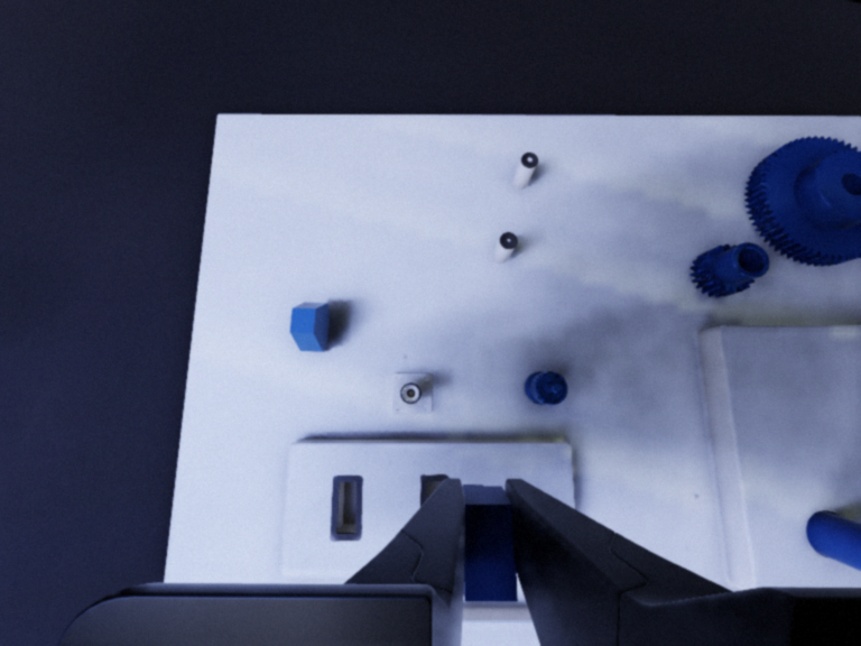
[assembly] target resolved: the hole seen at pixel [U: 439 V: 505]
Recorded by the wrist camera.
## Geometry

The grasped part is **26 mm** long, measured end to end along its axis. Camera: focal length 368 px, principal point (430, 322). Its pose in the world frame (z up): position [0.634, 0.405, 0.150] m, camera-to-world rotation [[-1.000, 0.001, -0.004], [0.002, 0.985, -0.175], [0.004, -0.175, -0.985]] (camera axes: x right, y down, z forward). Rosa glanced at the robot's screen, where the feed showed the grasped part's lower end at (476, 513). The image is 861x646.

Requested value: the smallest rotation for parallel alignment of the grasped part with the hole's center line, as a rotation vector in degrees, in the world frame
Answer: [1, 0, 0]
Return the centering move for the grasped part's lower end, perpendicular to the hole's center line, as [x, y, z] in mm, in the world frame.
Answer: [10.3, 8.7, 0.0]
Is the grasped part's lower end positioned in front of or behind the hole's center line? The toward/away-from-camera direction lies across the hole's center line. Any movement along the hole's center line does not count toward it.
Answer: in front
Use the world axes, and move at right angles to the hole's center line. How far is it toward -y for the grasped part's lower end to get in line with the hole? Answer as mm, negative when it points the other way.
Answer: -9
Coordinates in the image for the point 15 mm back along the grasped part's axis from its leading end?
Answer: (483, 533)
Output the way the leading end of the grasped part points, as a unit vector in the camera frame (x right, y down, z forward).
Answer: [0.00, 0.16, 0.99]
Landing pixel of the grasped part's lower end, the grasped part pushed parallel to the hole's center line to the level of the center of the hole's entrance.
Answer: (464, 482)
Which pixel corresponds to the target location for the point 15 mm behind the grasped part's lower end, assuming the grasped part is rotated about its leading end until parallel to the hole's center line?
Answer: (483, 532)
